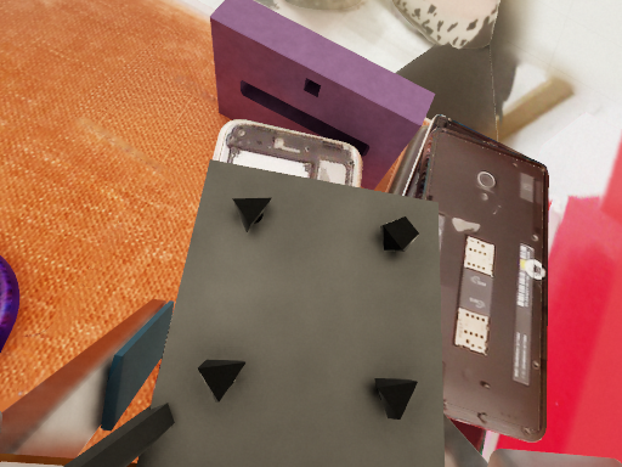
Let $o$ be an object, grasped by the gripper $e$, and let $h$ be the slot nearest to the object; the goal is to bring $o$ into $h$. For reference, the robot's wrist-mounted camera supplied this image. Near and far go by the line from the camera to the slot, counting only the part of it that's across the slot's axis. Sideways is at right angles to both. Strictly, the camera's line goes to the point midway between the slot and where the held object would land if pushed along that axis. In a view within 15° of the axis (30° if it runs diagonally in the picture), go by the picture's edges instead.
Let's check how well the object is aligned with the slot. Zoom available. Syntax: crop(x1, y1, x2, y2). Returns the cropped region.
crop(170, 50, 400, 280)
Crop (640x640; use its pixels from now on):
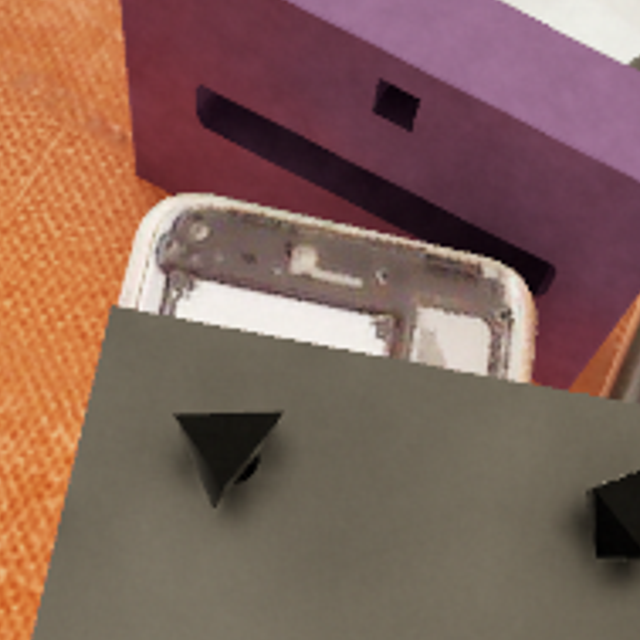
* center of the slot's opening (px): [373, 194]
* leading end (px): [348, 235]
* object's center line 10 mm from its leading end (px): [340, 282]
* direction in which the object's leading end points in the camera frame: [0.13, -0.94, 0.32]
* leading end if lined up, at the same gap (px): [351, 229]
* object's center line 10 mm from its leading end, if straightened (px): [323, 275]
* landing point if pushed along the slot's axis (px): [369, 200]
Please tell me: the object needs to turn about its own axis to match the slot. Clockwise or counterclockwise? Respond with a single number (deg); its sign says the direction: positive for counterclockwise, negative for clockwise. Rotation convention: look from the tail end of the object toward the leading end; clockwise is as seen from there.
1
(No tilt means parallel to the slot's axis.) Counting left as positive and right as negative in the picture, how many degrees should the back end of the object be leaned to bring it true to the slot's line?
18°
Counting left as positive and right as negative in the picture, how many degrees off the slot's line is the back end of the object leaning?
-18°
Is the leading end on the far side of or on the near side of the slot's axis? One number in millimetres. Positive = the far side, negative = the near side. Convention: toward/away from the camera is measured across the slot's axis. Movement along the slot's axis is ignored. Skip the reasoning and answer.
2
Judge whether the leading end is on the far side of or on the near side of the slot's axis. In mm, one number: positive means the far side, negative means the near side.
2
